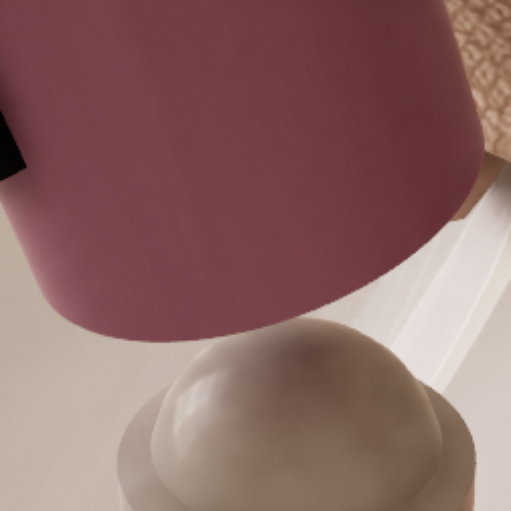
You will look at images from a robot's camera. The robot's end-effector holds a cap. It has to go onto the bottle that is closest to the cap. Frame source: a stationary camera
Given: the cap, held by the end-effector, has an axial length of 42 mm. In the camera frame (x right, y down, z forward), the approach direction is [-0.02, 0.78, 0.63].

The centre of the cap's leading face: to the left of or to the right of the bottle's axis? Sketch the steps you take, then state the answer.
Bottom at (258, 200), bottle at (295, 344)
Gap along the axis ≈ 12.5 mm
Pushed straight on, it lands at (262, 331)
Its miss has a component of 32.6 px left
Scale that way ≈ 12.26 px/mm
Offset = 32.6 / 12.26 = 2.7 mm
Final answer: Left

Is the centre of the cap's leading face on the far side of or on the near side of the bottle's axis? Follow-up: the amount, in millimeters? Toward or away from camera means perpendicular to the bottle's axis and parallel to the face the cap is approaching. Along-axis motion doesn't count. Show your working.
Bottom at (258, 200), bottle at (295, 344)
Gap along the axis ≈ 12.5 mm
Pushed straight on, it lands at (262, 331)
Its miss has a component of 13.7 px to the far side
Scale that way ≈ 7.0 px/mm
Offset = 13.7 / 7.0 = 2.0 mm
Final answer: Far side, 2.0 mm

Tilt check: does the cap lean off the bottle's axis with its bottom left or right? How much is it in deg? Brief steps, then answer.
Bottom at (258, 200)
10 mm back along its center line: (217, 90)
If it were straight, that would be at (255, 85)
The difference has a component of 37.7 px left
At about 13.3 px/mm, that's 37.7 / 13.3 = 2.8 mm
Its back end leans asin(2.8 / 10) = 16° that way, so its bottom points right
Final answer: Right, 16 deg

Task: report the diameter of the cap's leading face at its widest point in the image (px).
470 px

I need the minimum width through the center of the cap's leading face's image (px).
231 px

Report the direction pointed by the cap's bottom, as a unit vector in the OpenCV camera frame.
[0.27, 0.75, 0.61]

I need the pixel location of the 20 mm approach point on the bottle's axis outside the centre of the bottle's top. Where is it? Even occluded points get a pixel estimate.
(291, 127)

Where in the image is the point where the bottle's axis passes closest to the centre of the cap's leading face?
(292, 212)
